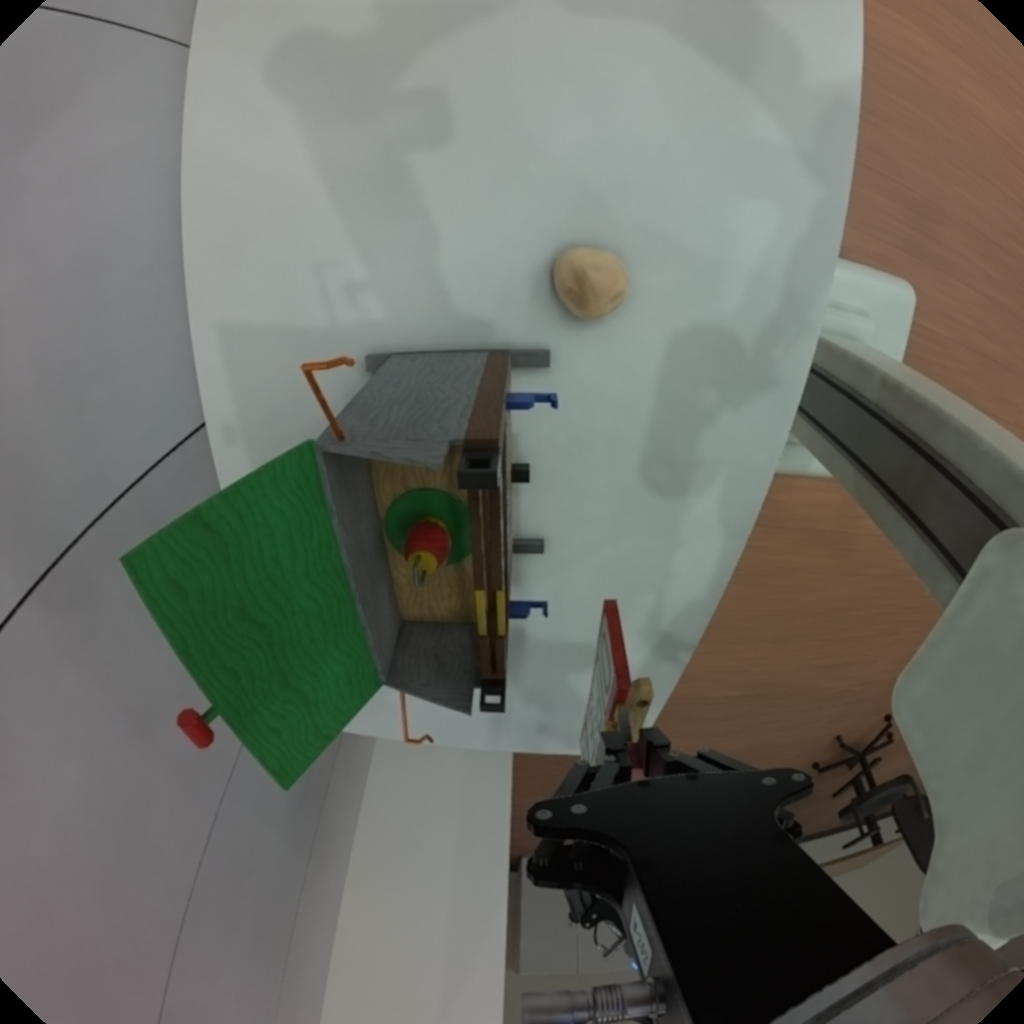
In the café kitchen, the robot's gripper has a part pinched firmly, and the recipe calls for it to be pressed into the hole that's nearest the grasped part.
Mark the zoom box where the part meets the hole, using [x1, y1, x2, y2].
[580, 690, 680, 790]
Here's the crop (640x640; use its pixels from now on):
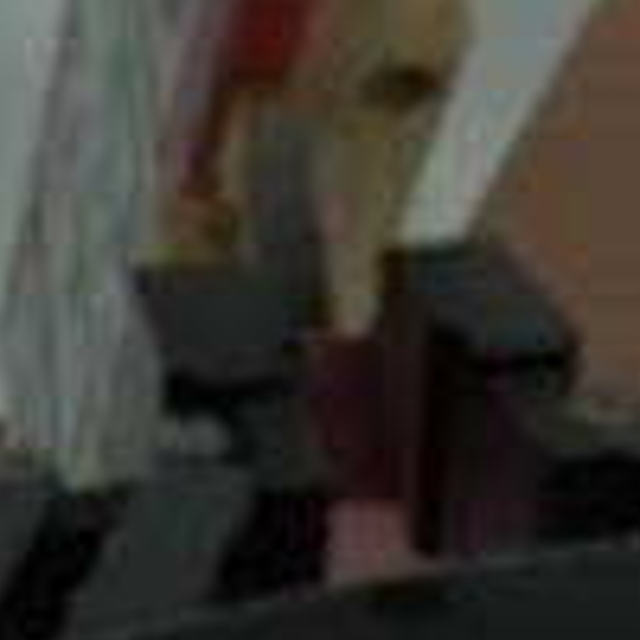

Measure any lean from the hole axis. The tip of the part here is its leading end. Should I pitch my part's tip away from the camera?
Yes.

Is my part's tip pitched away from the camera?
No.

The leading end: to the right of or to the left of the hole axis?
left

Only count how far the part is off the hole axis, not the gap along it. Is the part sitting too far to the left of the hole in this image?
Yes
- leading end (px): (268, 113)
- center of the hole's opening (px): (397, 87)
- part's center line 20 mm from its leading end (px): (305, 377)
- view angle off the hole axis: 58.4 degrees
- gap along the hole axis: 1.3 mm
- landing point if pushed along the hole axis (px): (266, 97)
